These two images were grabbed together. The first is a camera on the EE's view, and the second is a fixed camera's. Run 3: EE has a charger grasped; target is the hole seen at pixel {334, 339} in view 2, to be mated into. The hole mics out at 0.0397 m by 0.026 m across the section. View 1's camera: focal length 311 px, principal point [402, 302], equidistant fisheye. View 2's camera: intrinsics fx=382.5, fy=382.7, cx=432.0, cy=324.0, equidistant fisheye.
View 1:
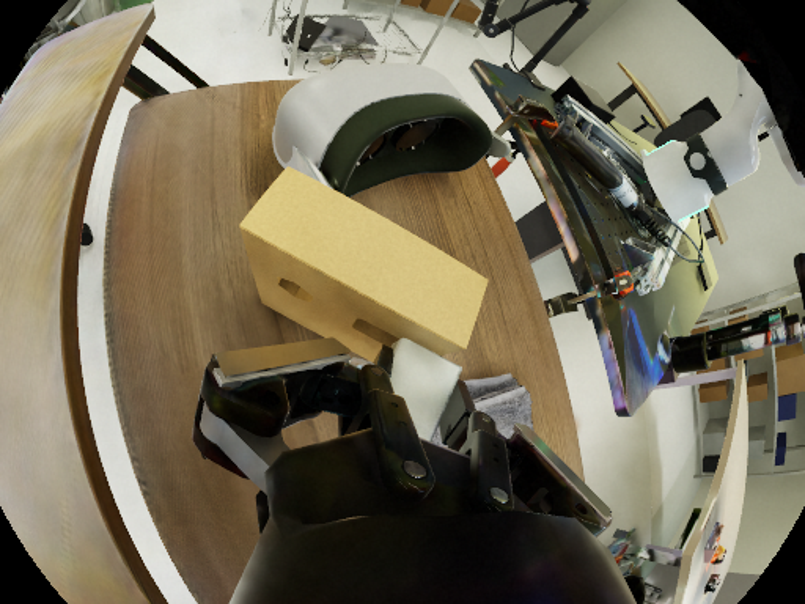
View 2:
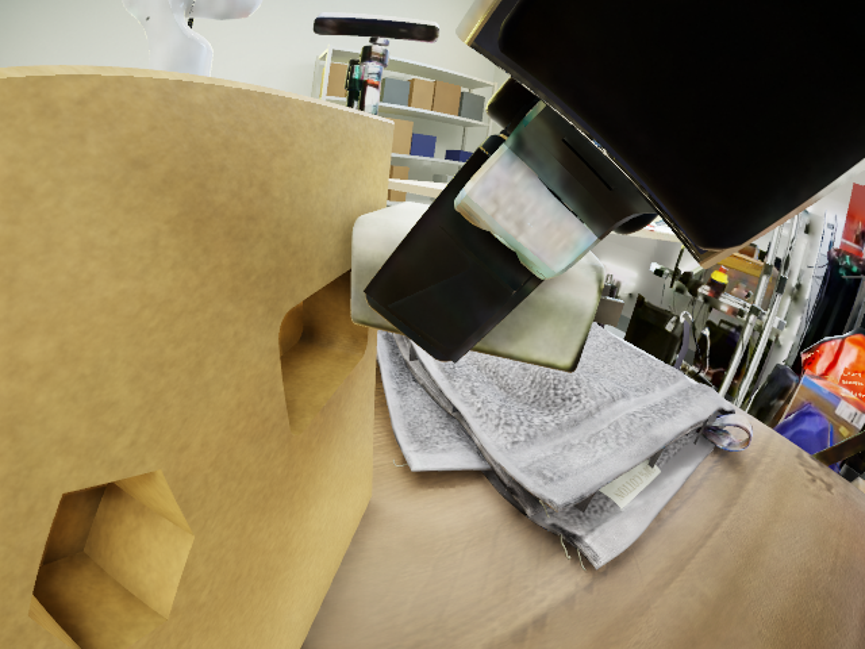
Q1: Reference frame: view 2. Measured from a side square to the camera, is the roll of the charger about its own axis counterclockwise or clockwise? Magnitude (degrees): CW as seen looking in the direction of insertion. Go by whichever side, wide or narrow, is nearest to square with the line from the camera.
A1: 16.3 deg counterclockwise
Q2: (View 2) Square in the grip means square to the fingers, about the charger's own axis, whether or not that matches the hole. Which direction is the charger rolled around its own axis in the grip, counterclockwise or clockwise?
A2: clockwise
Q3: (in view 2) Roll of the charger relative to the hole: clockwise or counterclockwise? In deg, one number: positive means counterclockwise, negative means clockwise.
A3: -0.4
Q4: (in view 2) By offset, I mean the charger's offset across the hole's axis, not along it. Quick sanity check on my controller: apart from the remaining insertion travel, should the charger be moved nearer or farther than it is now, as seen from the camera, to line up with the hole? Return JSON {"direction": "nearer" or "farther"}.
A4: {"direction": "nearer"}
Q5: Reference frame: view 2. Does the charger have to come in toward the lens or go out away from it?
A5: in
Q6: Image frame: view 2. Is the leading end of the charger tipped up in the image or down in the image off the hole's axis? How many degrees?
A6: 1.3 deg up
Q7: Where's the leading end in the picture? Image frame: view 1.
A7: [427, 353]
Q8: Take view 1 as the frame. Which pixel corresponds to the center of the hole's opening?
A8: [384, 338]
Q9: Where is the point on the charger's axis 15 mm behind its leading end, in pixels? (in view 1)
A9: [416, 378]
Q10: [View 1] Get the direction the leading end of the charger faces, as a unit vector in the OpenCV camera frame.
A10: [0.39, -0.84, 0.37]
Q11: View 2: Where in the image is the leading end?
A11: [377, 255]
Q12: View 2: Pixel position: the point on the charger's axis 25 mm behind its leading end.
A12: [479, 275]
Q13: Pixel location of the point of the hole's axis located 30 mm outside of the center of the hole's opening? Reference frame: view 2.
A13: [482, 371]
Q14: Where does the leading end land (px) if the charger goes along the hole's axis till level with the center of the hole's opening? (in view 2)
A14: [376, 255]
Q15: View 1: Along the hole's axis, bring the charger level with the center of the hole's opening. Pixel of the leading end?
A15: [427, 353]
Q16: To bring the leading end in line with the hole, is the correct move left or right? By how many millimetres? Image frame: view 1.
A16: 25.1 mm left
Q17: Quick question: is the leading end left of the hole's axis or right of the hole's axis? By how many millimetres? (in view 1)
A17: 25.1 mm right
